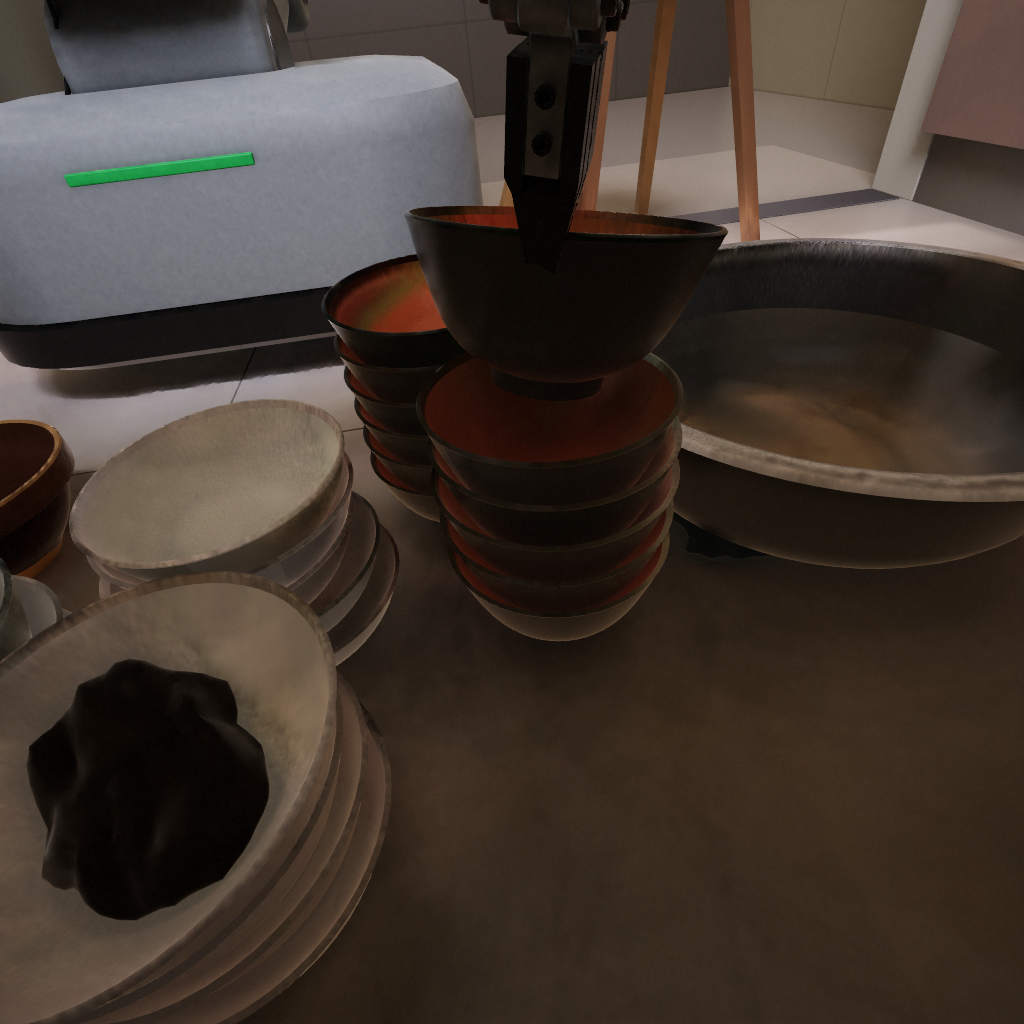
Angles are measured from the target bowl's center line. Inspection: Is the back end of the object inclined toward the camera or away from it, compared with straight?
The back end is inclined 8° away from the camera.

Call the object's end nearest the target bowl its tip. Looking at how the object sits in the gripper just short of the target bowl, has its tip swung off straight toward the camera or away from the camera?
Its tip has swung 8° toward the camera.

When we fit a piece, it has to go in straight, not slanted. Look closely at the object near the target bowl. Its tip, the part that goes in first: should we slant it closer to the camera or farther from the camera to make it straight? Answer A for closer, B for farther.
B

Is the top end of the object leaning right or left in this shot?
Right.

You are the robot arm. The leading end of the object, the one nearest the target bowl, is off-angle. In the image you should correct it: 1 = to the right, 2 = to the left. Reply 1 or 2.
1

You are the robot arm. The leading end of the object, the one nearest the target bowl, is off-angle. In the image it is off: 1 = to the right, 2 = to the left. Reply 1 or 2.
2

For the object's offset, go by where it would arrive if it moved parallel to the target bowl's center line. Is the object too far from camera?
No
